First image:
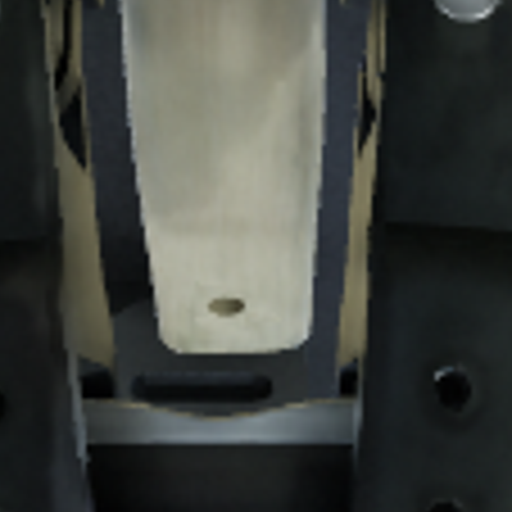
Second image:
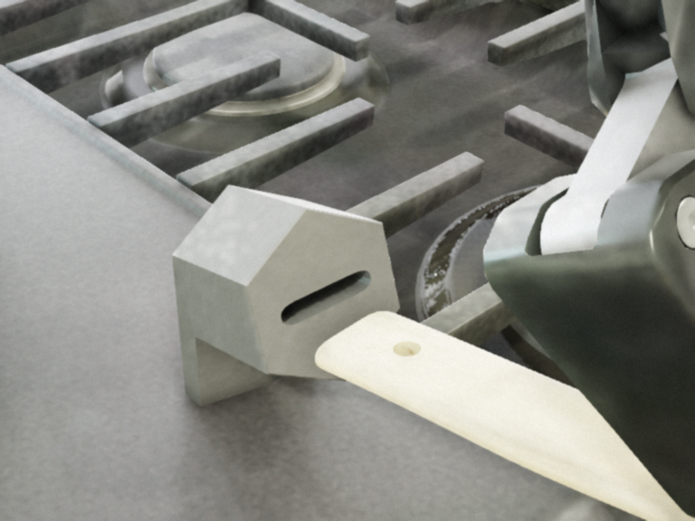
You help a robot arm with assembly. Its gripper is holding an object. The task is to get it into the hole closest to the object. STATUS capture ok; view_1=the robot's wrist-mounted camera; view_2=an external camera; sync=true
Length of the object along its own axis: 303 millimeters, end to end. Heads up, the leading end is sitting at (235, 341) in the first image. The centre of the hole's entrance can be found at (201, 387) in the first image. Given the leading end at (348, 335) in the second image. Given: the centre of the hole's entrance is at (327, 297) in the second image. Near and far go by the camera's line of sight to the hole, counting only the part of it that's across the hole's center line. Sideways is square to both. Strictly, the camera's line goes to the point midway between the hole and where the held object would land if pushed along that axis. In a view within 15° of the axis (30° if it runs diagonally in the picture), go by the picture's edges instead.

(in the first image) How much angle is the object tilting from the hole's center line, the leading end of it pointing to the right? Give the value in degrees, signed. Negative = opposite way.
13
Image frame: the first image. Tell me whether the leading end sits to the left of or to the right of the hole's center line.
Right
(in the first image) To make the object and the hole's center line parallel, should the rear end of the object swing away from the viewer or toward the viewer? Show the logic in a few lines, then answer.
Leading end at (235, 341)
50 mm back along its center line: (229, 188)
If it were straight, that would be at (292, 236)
The difference has a component of 17.4 px away from the viewer
At about 6.12 px/mm, that's 17.4 / 6.12 = 2.8 mm
Its rear end leans asin(2.8 / 50) = 3° that way, so its leading end points toward the viewer
Answer: Toward
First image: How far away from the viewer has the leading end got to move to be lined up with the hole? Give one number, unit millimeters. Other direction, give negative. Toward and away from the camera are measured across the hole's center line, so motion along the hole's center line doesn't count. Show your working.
The first image: leading end at (235, 341), hole at (201, 387)
The second image: leading end at (348, 335), hole at (327, 297)
Let g be the gap along the axis, d the offset away from the first image's camera, and s the offset to the right in the first image
s ≈ 1.4 mm
In the first image it looks 10.3 mm out along the axis: 0.31 g + 0.95 d - 0.01 s = 10.3
In the second image it looks 8.0 mm out along the axis: 0.6 g + 0.16 d - 0.79 s = 8.0
Solving: g = 13.5 mm, d = 6.5 mm
Answer: -6.5
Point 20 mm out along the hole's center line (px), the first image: (218, 356)
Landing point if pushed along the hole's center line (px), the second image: (316, 322)
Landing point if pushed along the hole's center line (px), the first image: (223, 362)
